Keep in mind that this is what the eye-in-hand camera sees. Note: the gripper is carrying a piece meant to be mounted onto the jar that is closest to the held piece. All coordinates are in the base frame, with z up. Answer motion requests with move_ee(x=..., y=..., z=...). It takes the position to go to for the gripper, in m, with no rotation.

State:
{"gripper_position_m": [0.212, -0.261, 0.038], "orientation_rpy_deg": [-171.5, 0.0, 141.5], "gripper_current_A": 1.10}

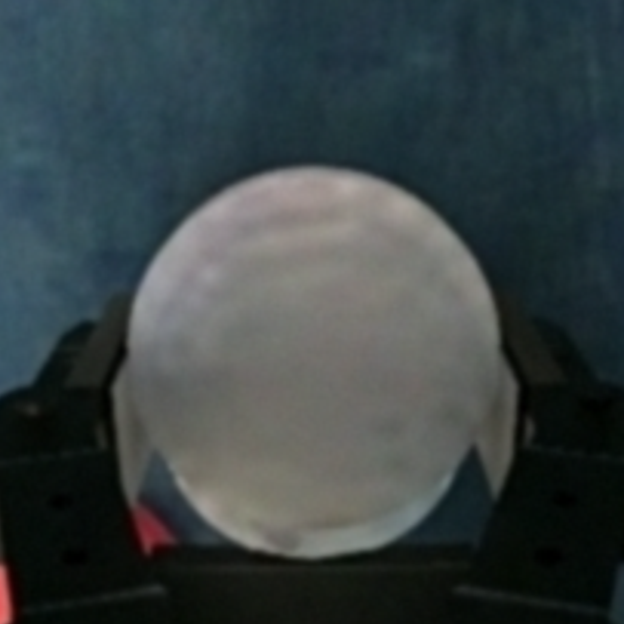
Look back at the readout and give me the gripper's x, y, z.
[0.212, -0.261, 0.038]

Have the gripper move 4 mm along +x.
move_ee(x=0.216, y=-0.261, z=0.038)

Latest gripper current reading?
1.10 A
